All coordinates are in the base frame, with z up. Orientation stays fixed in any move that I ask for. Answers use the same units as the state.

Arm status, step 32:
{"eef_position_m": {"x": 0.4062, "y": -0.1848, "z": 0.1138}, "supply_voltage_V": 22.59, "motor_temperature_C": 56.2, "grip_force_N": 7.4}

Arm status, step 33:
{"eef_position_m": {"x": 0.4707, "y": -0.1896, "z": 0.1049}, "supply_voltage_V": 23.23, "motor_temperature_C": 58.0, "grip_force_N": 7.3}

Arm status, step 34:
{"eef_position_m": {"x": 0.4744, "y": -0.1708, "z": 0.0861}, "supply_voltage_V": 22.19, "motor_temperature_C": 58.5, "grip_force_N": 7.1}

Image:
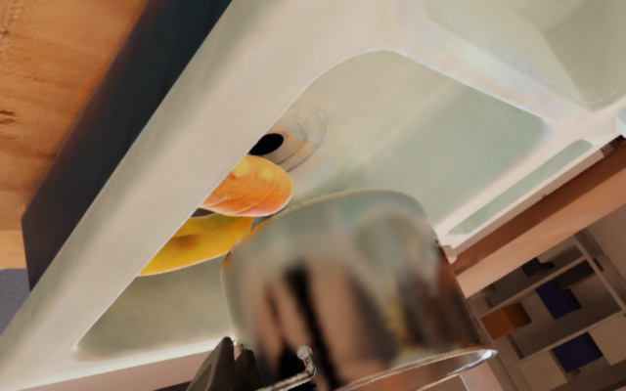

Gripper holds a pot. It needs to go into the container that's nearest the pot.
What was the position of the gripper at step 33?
{"x": 0.4707, "y": -0.1896, "z": 0.1049}

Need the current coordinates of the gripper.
{"x": 0.4744, "y": -0.1708, "z": 0.0861}

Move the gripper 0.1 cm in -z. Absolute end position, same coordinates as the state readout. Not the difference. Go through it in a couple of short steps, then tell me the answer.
Now at {"x": 0.4744, "y": -0.1708, "z": 0.0861}
Move by {"x": 0.0000, "y": 0.0000, "z": -0.0010}
x: 0.4744 + 0.0000 = 0.4744
y: -0.1708 + 0.0000 = -0.1708
z: 0.0861 - 0.0010 = 0.0851
=> {"x": 0.4744, "y": -0.1708, "z": 0.0851}
